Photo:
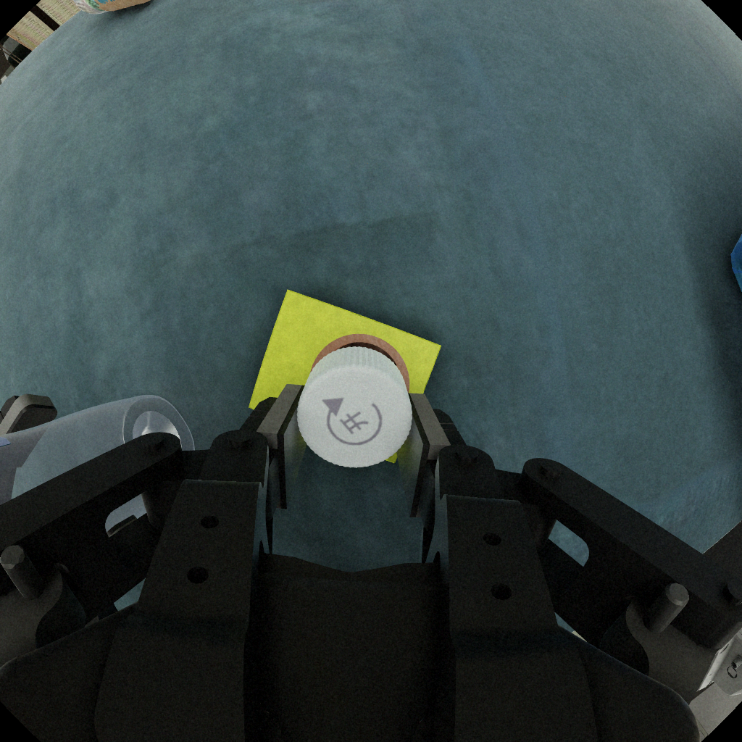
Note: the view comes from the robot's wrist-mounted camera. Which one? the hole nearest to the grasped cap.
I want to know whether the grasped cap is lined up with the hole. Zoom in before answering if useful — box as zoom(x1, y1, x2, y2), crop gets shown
zoom(300, 320, 460, 480)
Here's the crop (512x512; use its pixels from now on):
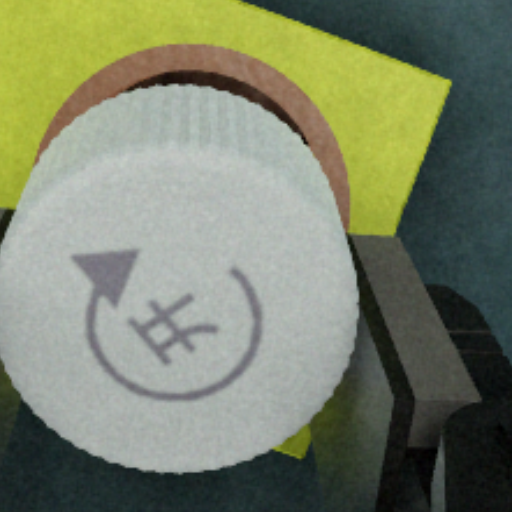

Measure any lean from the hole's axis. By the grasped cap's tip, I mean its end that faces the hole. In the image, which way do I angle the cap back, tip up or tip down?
Tip down

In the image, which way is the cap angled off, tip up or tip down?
Tip up

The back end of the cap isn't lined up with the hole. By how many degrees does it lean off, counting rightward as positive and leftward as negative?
+2.7°

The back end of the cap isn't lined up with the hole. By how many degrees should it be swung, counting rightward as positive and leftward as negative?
-2.7°

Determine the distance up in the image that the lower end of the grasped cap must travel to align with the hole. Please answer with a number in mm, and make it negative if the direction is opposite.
0.0
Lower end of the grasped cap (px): [178, 239]
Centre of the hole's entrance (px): [188, 207]
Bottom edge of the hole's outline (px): [189, 339]
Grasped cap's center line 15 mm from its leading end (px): [174, 306]
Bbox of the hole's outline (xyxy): [54, 70, 323, 339]
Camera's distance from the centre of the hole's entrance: 13.2 cm
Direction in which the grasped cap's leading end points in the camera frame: [-0.02, -0.32, 0.95]
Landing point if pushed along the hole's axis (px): [192, 207]
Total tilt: 13.5°
